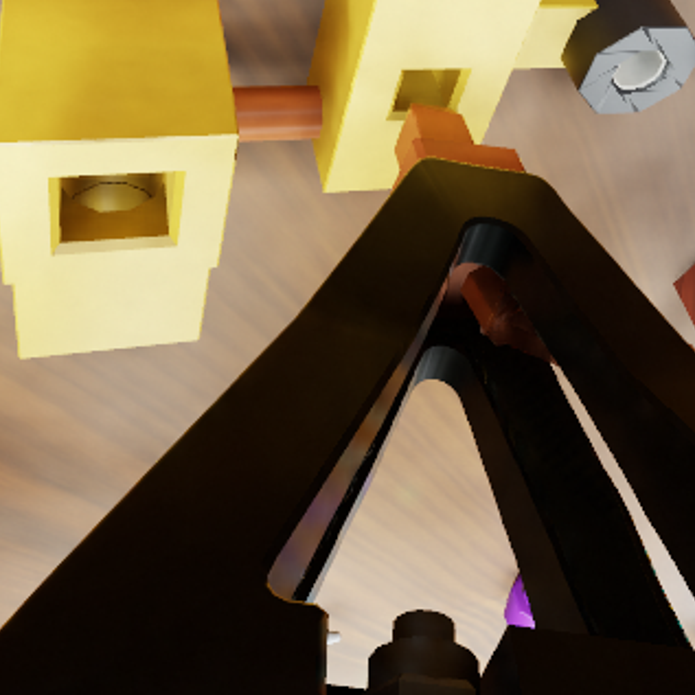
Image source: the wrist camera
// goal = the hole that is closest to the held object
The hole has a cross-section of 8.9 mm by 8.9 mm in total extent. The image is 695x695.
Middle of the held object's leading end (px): x=423, y=119
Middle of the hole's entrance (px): x=428, y=95
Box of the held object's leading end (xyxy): [393, 98, 453, 140]
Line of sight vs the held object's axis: 42°
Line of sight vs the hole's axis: 50°
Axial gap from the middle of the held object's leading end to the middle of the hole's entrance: 4.1 mm
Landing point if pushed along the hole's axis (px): x=416, y=98
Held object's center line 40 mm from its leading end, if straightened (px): x=514, y=382
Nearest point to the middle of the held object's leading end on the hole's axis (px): x=435, y=115

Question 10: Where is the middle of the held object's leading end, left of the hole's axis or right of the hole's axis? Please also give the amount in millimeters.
Left, 1.9 mm

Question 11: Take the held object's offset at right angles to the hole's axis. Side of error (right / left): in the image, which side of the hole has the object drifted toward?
Left

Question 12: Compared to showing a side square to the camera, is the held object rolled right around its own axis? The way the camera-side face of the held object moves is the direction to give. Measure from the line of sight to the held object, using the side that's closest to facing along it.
Yes

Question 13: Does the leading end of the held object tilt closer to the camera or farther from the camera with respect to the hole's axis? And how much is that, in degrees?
Farther, 9°

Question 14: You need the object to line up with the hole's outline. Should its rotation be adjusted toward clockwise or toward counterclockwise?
It should be adjusted toward counterclockwise.

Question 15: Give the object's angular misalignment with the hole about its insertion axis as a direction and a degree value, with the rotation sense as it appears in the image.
clockwise 8 deg
